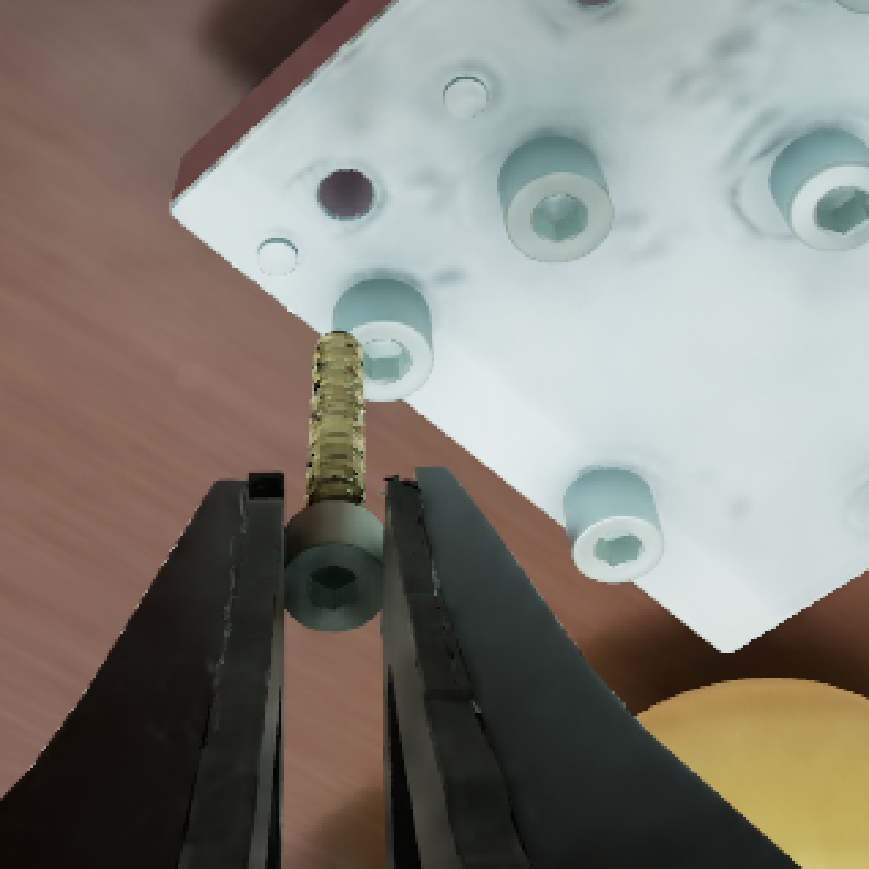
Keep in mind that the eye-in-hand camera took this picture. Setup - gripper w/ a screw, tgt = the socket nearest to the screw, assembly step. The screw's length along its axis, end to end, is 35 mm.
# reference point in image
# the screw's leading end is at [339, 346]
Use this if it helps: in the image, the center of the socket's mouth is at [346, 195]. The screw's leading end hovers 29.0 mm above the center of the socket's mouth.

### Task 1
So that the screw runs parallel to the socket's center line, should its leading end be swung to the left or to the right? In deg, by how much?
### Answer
0 deg
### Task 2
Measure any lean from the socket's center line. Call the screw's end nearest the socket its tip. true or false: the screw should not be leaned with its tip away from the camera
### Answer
true
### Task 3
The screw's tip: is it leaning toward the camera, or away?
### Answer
away
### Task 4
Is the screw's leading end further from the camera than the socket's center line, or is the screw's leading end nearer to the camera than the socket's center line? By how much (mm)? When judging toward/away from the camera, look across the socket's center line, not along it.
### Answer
nearer, 0.2 mm
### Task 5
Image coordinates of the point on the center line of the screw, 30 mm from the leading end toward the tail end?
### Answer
[334, 543]
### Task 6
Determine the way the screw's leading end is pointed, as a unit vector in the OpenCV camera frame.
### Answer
[-0.02, -0.32, 0.95]
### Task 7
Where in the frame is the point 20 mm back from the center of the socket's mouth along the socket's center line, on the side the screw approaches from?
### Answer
[344, 294]
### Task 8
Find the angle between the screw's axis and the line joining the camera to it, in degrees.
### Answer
30 deg
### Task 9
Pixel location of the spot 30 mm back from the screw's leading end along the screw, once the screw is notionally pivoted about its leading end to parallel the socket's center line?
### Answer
[333, 589]
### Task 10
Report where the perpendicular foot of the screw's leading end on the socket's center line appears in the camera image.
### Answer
[343, 348]
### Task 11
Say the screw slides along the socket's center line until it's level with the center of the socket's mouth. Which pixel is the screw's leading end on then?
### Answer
[342, 193]
